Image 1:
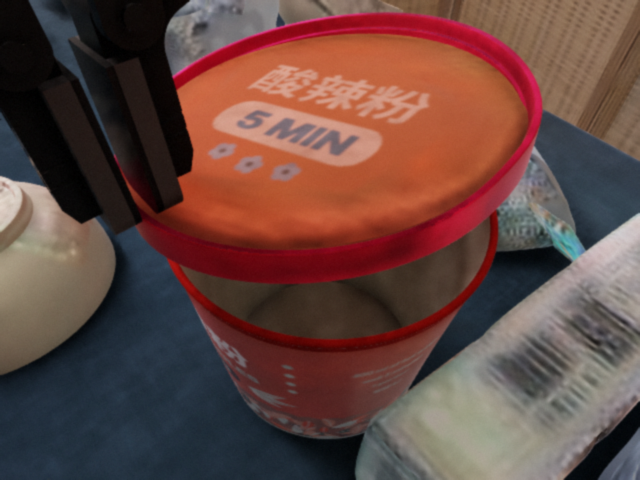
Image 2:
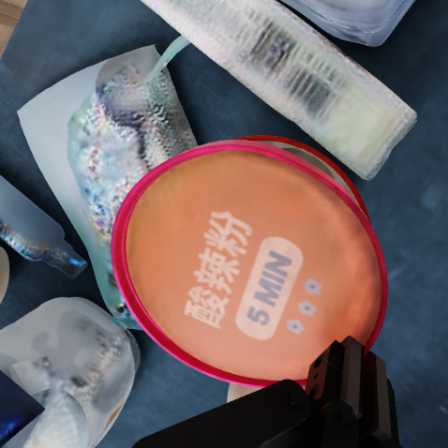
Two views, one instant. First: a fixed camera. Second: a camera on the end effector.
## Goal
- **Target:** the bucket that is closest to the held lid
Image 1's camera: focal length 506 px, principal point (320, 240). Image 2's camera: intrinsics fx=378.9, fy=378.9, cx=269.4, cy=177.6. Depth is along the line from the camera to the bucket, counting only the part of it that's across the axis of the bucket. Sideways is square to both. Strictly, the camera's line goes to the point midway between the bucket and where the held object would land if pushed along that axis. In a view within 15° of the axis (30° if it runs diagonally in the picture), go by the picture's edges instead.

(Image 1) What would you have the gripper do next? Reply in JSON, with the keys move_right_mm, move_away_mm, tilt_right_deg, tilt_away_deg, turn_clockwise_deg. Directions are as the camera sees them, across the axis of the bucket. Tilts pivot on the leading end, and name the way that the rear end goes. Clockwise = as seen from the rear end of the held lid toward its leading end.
{"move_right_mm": 3.0, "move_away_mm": -3.9, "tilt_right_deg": 8, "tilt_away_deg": -6, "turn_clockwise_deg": 0}
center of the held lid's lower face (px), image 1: (322, 140)
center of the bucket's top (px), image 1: (329, 200)
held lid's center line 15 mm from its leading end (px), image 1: (316, 95)
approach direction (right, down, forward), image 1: [-0.01, 0.65, 0.76]
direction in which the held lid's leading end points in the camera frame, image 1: [0.12, 0.73, 0.68]
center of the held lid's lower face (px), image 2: (249, 267)
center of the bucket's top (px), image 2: (264, 244)
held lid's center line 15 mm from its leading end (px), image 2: (239, 285)
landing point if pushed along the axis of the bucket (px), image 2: (258, 251)
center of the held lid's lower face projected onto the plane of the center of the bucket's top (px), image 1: (321, 192)

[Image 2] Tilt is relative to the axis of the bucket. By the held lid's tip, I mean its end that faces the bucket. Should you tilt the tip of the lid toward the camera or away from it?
away

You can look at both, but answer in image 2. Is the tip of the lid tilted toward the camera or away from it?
toward
